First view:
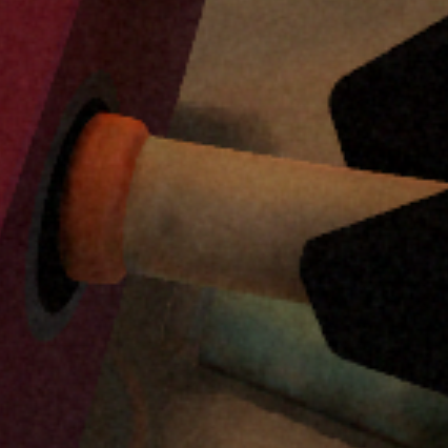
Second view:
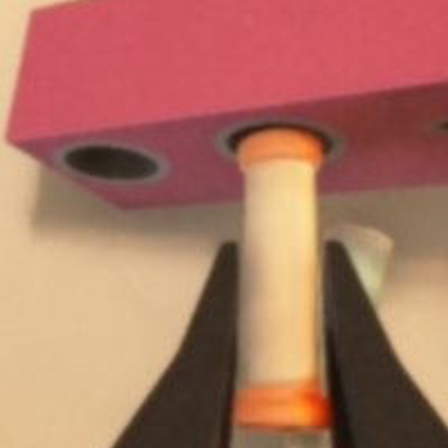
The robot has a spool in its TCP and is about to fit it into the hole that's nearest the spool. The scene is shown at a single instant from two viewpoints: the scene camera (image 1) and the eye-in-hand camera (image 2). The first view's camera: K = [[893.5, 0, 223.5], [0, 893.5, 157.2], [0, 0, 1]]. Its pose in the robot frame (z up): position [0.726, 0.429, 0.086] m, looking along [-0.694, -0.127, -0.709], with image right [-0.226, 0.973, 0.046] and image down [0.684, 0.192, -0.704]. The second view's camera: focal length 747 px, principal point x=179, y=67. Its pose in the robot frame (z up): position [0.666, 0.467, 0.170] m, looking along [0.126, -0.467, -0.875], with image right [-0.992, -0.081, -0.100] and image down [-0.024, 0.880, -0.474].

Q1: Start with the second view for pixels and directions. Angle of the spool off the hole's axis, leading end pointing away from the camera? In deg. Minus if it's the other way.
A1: 2
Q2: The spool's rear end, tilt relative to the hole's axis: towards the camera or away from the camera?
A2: Towards
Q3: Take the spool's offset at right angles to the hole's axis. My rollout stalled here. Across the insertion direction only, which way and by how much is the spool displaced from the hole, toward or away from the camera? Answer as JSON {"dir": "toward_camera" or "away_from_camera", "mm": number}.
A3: {"dir": "toward_camera", "mm": 2}
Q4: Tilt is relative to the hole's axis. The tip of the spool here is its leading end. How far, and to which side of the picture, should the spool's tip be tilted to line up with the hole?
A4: 2° to the right
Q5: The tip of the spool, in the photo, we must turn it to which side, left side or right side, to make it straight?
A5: right
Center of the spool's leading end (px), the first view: x=81, y=194
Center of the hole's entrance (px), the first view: x=78, y=205
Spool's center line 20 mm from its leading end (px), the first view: x=261, y=223
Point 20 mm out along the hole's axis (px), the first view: x=253, y=242
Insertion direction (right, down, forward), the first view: [-0.97, -0.19, 0.13]
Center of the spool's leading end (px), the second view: x=279, y=143
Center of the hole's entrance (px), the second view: x=279, y=144
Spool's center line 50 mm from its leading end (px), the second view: x=281, y=382
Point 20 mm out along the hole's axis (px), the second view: x=277, y=231
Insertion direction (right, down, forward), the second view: [0.08, -0.88, 0.47]
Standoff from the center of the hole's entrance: 1 mm
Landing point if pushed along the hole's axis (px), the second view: x=279, y=141
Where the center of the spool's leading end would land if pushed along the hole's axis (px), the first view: x=76, y=193
